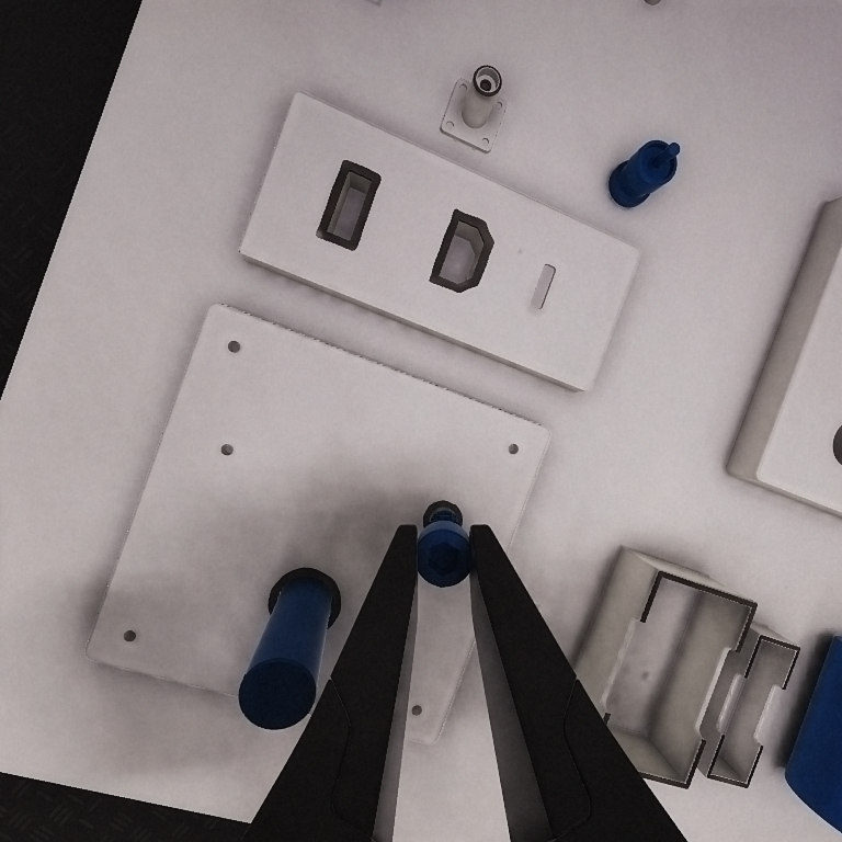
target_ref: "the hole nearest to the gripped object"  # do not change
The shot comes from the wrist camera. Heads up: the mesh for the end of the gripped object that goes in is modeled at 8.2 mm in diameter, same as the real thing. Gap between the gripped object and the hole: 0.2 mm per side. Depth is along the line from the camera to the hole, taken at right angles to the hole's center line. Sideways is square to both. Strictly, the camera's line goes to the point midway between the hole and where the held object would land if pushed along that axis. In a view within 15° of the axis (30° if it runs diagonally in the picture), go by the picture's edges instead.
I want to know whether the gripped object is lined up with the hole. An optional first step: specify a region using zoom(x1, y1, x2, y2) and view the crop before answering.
zoom(400, 460, 530, 590)
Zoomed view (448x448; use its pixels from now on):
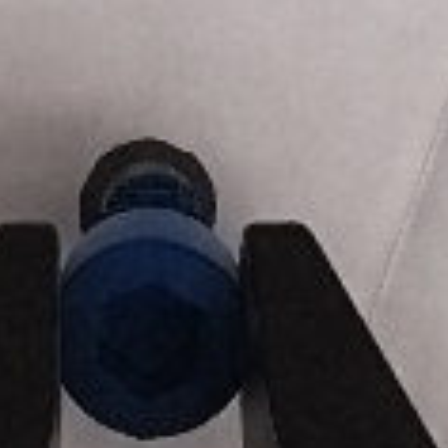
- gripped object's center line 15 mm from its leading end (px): (152, 277)

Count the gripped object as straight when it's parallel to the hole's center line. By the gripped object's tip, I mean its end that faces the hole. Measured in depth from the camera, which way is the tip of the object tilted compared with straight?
Away from the camera

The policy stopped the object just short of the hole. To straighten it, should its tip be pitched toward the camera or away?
Its tip should be pitched toward the camera.
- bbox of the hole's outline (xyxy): [100, 161, 195, 255]
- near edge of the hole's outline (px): (123, 168)
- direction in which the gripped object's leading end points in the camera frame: [0.06, -0.02, 1.00]
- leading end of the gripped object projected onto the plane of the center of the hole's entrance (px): (127, 178)
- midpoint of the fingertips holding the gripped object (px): (131, 262)

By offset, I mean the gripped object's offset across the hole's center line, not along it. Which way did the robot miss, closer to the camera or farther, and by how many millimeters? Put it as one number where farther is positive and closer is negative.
-3.5 mm
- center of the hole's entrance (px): (148, 208)
